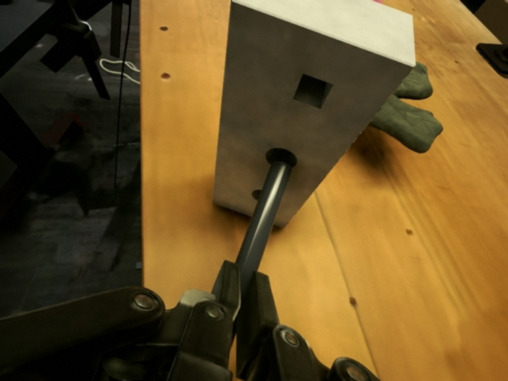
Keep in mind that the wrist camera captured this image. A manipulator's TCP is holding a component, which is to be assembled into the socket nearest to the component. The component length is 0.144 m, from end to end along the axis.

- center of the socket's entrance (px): (281,159)
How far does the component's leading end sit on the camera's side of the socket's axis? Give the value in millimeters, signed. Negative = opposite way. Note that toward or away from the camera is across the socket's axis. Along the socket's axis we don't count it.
-0.7
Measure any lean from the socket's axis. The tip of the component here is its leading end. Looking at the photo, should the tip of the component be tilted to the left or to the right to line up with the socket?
To the left.
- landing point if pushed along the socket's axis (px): (283,160)
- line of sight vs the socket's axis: 51.1°
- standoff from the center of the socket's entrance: 2.9 mm
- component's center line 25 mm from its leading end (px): (267,208)
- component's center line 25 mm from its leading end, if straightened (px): (270,204)
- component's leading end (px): (282,164)
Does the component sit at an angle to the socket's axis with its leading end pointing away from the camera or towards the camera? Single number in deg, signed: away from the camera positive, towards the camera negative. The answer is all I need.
-13.8
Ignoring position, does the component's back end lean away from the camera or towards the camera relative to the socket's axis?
away
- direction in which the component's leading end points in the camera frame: [0.33, -0.90, 0.28]
